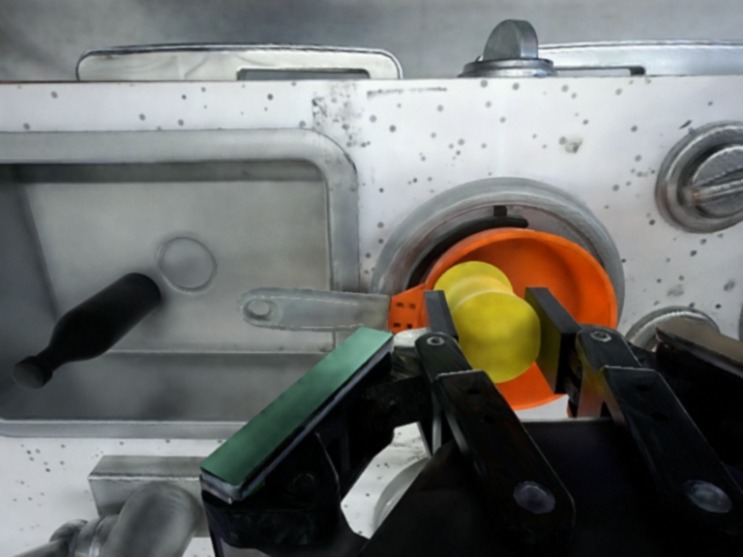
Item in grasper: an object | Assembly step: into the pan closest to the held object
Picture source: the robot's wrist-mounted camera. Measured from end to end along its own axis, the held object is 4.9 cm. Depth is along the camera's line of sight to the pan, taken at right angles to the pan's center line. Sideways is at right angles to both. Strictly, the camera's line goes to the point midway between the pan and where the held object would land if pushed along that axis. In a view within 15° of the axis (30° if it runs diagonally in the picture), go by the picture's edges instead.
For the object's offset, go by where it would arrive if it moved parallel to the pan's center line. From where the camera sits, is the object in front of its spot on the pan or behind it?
in front
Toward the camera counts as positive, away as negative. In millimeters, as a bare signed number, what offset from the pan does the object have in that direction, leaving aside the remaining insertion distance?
24.1
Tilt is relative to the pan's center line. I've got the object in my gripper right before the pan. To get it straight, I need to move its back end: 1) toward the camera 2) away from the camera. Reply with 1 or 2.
2
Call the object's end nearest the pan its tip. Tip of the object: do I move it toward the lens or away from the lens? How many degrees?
Toward the lens, 5°
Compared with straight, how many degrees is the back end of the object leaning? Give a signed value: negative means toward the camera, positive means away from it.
-5°
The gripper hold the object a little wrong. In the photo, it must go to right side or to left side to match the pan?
Right side
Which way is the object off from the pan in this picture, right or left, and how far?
Left, 10.4 mm
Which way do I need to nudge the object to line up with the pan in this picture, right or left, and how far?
Right, 10.4 mm
